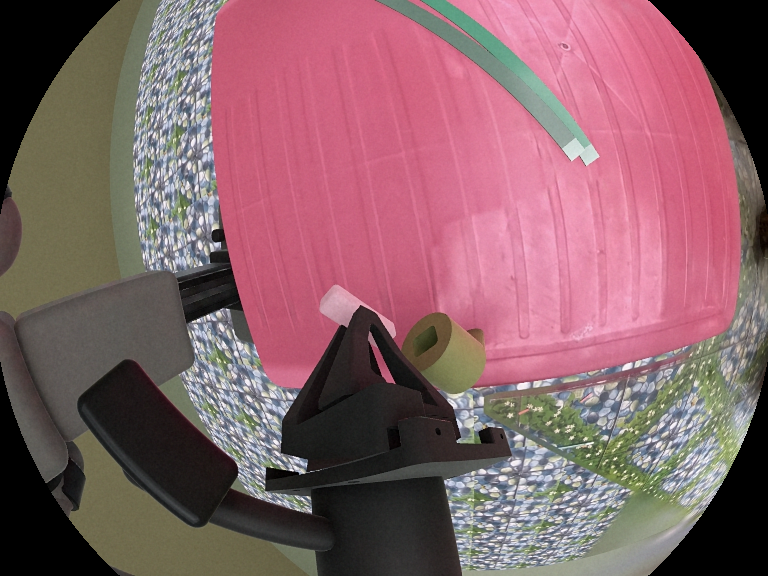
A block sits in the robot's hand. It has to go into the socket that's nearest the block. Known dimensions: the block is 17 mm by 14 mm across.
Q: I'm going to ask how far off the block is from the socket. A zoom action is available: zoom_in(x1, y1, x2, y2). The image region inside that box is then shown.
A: zoom_in(290, 230, 450, 390)
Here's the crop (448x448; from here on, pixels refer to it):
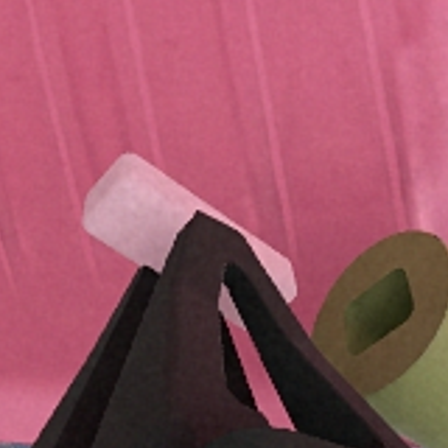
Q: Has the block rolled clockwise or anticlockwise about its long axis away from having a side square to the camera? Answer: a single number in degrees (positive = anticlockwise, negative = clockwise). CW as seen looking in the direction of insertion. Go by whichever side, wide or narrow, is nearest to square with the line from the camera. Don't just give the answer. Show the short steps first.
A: Across its leading end, its midline runs from (252, 320) to (298, 278)
Square to the camera, that would run from (256, 328) to (293, 271)
So it's rolled about 28° clockwise
Final answer: -28
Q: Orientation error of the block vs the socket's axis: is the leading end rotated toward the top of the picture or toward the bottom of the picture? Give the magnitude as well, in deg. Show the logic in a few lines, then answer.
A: Leading end at (274, 299)
50 mm back along its center line: (101, 186)
If it were straight, that would be at (102, 183)
The difference has a component of 2.5 px toward the bottom of the picture
At about 4.75 px/mm, that's 2.5 / 4.75 = 0.5 mm
Its back end leans asin(0.5 / 50) = 1° that way, so its leading end points toward the top of the picture
Final answer: 1 degree up
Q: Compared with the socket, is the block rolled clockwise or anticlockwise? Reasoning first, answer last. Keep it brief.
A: Across its leading end, its midline runs from (252, 320) to (298, 278)
Matched to the socket, that would run from (251, 317) to (298, 281)
So it's rolled about 6° anticlockwise
Final answer: anticlockwise
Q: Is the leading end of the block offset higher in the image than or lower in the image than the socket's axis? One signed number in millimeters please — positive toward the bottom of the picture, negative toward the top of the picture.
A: 11.7
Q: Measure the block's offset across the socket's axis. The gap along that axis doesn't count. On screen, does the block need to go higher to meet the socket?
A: Yes
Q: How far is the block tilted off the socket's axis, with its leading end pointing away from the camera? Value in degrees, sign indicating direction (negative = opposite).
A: 1
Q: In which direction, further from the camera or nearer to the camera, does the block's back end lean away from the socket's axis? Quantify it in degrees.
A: 1 degree nearer
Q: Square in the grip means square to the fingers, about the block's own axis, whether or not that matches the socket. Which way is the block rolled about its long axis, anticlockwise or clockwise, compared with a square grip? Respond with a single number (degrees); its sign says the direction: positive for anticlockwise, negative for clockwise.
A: 9
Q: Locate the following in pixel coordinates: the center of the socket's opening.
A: (377, 311)
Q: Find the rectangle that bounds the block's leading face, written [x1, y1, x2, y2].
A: [249, 261, 302, 338]
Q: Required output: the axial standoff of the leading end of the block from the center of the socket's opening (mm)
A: 26.9
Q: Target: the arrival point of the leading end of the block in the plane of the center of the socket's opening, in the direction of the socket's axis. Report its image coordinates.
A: (351, 349)
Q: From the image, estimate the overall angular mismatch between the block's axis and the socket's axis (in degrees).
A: 1
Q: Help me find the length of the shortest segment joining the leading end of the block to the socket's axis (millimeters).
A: 11.7
